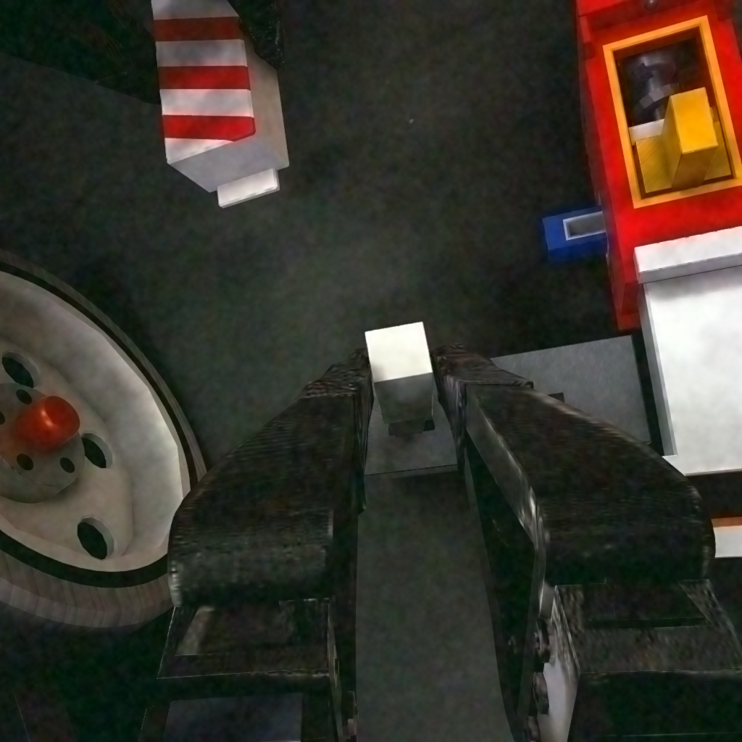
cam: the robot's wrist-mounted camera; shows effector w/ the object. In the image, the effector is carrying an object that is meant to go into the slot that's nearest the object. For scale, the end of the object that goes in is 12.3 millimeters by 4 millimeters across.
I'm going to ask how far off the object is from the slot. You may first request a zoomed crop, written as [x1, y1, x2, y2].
[310, 320, 470, 480]
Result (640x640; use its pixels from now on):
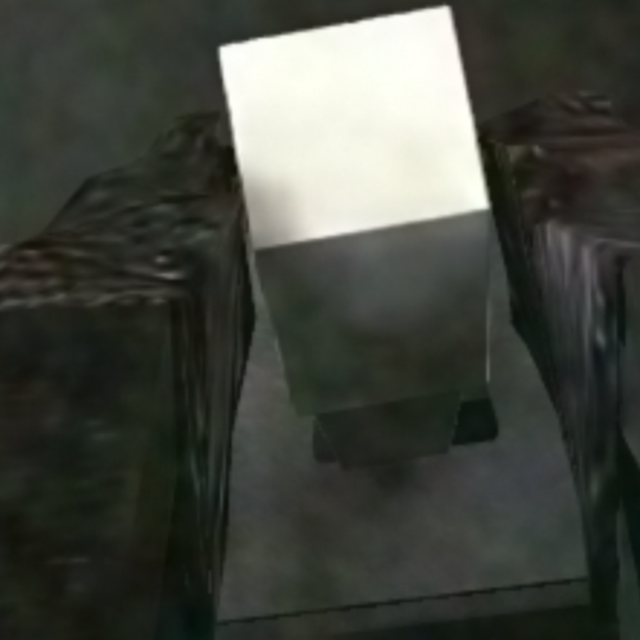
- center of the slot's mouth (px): [400, 409]
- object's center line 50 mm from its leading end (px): [364, 224]
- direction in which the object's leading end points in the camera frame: [0.09, 0.33, 0.94]
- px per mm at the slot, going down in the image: 12.8
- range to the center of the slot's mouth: 20.6 cm
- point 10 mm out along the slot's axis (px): [365, 397]
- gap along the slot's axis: 4.1 mm
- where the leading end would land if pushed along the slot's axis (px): [406, 441]
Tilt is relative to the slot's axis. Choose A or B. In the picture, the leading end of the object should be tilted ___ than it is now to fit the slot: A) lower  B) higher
B
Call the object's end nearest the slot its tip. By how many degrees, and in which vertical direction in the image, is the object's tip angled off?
14° down
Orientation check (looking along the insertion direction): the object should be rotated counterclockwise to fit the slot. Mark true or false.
False
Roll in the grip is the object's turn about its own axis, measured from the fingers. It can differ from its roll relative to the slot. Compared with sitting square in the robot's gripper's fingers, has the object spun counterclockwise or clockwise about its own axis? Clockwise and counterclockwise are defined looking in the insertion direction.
counterclockwise
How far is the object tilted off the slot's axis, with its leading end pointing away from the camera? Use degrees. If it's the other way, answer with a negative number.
10
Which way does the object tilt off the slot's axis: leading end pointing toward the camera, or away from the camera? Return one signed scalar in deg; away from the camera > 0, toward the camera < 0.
10
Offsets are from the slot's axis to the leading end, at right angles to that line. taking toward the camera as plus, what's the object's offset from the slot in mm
+1.2 mm
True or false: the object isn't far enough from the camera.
True
